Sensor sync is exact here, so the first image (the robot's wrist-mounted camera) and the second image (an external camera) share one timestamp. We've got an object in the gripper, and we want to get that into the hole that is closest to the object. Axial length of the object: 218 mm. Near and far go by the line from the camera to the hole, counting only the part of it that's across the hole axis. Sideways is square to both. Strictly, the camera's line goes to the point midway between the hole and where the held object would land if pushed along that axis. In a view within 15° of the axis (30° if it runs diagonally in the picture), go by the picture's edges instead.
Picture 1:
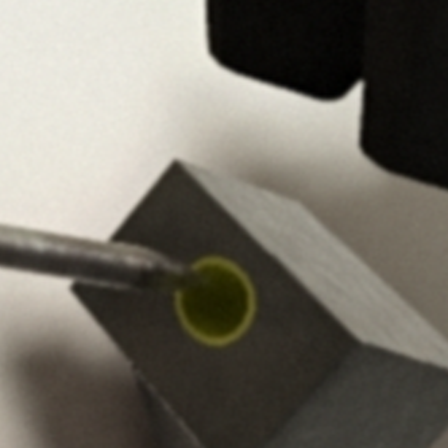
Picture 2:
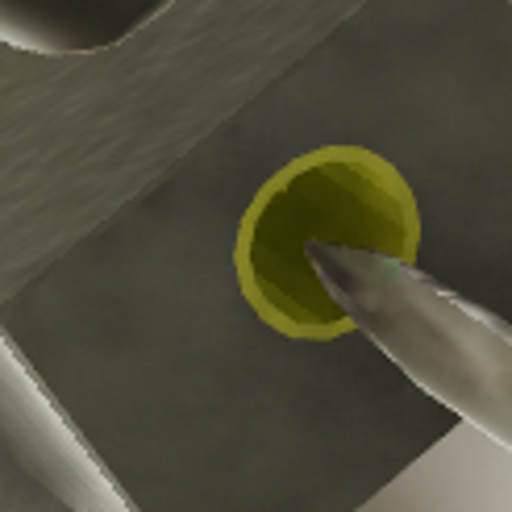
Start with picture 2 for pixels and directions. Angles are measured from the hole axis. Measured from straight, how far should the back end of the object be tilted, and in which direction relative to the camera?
5.8°, toward the camera
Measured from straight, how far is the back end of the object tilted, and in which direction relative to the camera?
5.8°, away from the camera
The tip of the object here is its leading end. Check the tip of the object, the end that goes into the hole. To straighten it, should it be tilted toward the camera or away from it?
Away from it
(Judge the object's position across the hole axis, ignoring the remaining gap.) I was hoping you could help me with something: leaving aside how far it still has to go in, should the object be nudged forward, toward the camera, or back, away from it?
back
